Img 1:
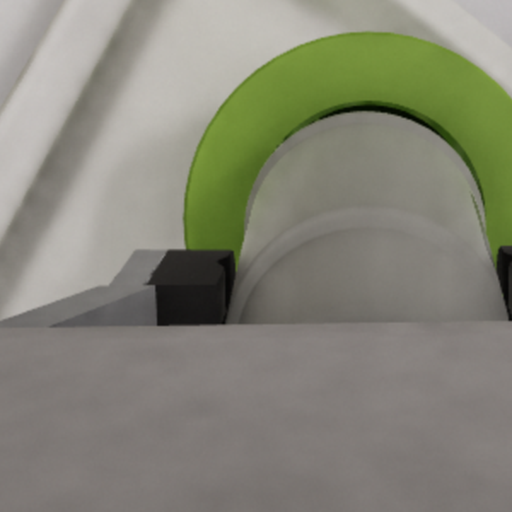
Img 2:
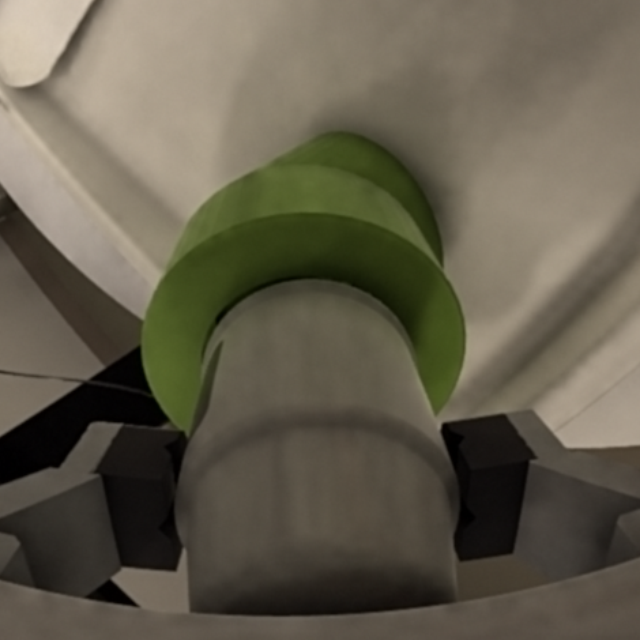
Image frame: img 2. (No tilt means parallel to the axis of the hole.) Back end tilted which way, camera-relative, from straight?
Toward the camera.
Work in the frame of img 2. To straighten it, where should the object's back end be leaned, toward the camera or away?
It should be leaned away from the camera.
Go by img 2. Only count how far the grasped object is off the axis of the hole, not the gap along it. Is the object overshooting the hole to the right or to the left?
right
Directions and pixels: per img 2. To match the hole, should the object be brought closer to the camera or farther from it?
Farther
